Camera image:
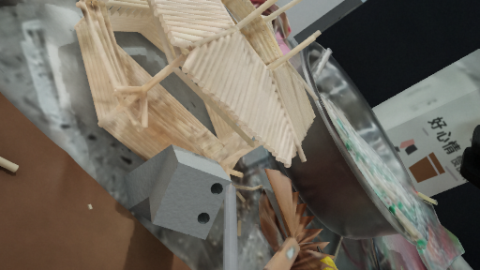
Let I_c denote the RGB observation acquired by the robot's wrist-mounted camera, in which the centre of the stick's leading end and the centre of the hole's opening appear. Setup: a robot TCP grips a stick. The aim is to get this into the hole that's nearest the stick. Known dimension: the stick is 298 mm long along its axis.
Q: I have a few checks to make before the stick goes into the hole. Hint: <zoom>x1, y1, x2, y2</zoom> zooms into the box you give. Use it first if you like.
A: <zoom>180, 160, 280, 260</zoom>
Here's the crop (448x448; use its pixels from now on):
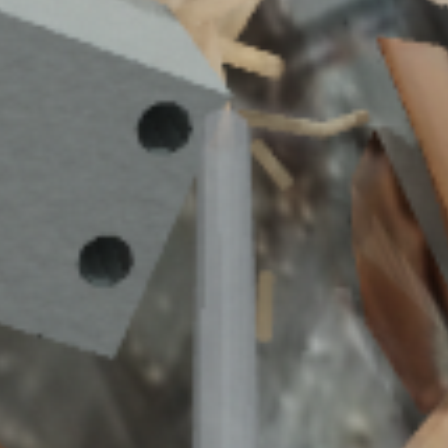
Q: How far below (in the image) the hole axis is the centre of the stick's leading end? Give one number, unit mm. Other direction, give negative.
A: -2.1
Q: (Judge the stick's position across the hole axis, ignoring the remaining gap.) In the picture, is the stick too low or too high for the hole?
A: It's too high in the picture.
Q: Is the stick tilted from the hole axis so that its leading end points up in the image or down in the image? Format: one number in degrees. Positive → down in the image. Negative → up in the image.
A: -15
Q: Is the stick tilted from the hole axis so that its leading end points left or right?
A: right
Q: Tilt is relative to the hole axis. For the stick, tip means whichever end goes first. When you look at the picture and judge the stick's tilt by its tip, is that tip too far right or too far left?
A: The tip is too far right.
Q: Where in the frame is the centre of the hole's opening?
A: (164, 128)
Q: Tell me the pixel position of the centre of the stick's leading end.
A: (223, 130)
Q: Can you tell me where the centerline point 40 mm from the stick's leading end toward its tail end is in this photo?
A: (225, 332)
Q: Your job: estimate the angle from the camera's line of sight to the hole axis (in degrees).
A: 23°
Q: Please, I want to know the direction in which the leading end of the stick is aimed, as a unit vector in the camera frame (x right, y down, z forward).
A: [-0.03, -0.46, 0.89]
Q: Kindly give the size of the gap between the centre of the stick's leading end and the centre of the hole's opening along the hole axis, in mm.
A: 8.3 mm
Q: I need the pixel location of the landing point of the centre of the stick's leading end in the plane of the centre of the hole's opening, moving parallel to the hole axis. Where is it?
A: (210, 109)
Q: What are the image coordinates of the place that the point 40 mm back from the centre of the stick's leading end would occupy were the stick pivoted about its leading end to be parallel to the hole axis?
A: (303, 250)
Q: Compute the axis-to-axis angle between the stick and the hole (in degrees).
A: 19°
